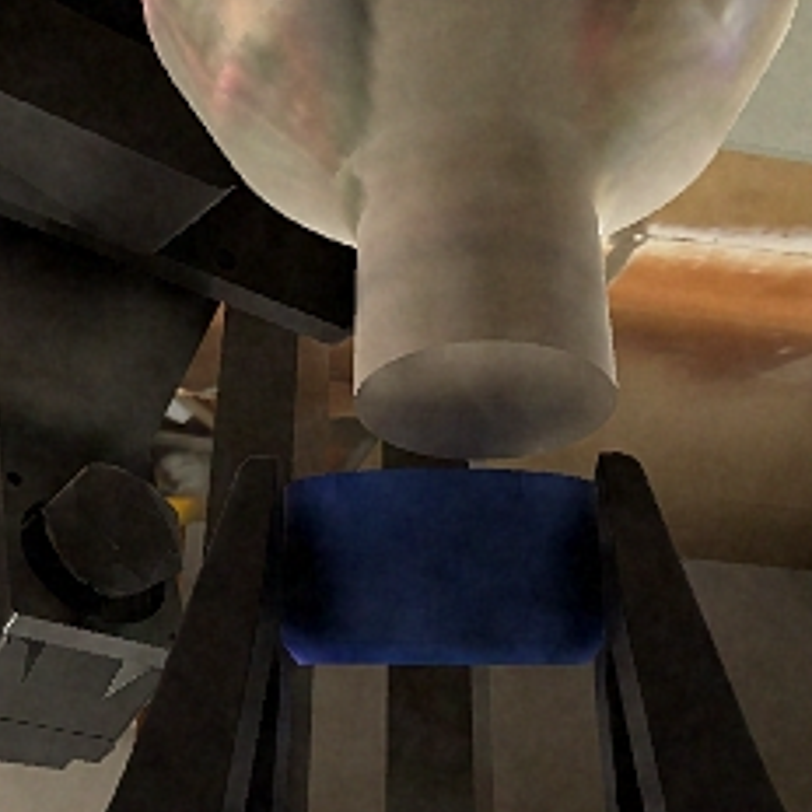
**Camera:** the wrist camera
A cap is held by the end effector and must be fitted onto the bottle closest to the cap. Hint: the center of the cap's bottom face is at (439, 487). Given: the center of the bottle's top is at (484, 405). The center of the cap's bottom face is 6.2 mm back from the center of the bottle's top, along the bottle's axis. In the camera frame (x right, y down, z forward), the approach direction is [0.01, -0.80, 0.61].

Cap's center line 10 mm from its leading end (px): (442, 602)
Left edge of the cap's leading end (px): (285, 489)
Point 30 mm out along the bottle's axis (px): (499, 754)
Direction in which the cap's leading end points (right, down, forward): [0.00, -0.93, 0.36]
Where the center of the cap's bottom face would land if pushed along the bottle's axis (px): (438, 425)
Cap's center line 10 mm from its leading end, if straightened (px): (441, 596)
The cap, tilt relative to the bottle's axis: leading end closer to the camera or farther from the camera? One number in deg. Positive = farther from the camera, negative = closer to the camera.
-16
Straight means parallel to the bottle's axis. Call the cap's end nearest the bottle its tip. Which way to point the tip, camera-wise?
Away from the camera.
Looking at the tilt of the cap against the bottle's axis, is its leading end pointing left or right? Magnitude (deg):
0°
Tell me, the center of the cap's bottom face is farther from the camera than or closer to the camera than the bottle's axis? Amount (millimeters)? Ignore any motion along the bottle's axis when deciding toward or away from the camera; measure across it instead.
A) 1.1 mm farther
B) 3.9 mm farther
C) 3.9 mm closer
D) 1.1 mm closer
B
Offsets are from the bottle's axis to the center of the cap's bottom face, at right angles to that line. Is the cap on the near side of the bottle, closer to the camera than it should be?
No
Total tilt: 16°
